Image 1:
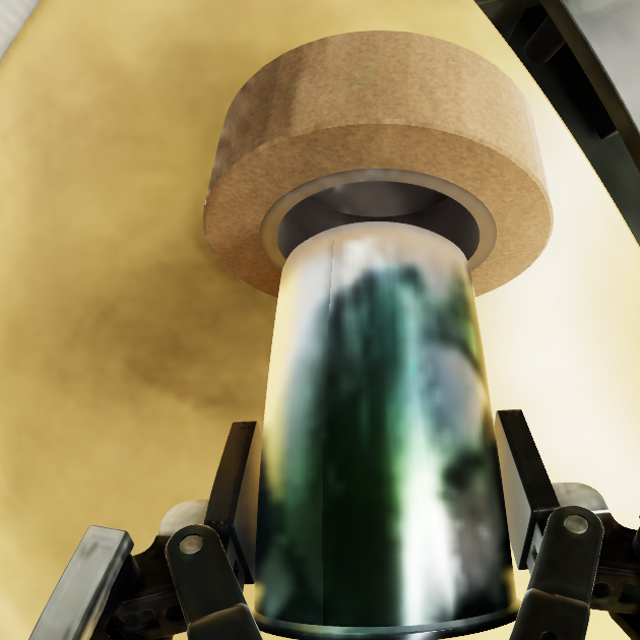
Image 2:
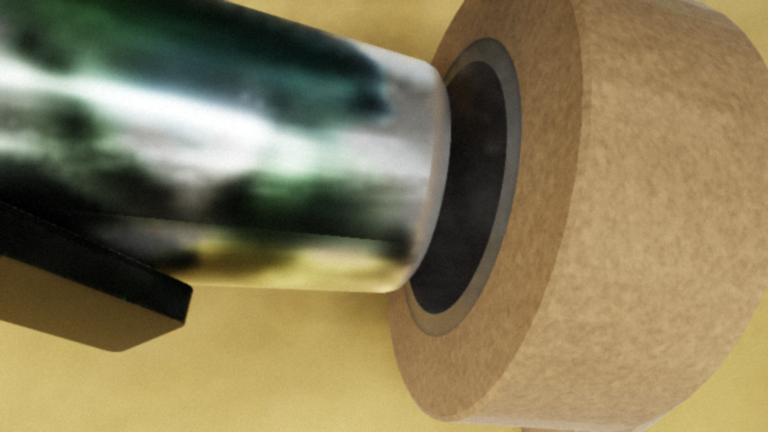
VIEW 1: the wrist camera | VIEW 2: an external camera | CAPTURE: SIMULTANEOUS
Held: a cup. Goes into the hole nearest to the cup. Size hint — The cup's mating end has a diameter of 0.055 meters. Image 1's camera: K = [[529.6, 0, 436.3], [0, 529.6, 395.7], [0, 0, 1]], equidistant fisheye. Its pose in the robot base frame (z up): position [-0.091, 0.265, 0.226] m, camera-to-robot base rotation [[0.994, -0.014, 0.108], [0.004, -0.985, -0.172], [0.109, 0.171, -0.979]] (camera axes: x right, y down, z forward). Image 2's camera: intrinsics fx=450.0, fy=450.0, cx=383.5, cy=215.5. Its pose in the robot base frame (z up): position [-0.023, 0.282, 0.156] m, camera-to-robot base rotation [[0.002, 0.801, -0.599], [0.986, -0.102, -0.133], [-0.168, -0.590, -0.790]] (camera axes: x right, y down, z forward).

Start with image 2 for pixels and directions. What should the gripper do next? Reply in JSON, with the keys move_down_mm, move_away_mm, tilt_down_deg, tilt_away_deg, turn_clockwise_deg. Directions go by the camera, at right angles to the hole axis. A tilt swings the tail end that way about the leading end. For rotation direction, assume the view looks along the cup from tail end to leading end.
{"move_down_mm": 0.4, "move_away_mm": -0.3, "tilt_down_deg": -1, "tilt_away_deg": 0, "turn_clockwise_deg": 0}
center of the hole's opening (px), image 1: (378, 243)
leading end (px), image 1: (376, 265)
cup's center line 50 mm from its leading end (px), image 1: (378, 446)
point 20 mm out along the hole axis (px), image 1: (377, 307)
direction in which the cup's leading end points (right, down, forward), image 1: [-0.05, -0.97, 0.25]
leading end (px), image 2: (414, 181)
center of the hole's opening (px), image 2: (444, 188)
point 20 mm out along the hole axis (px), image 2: (360, 172)
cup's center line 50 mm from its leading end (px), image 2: (182, 141)
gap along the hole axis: 7.2 mm
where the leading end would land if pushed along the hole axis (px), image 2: (444, 186)
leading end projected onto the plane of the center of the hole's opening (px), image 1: (376, 243)
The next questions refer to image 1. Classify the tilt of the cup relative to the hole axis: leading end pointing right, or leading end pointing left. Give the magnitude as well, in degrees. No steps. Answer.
0 degrees
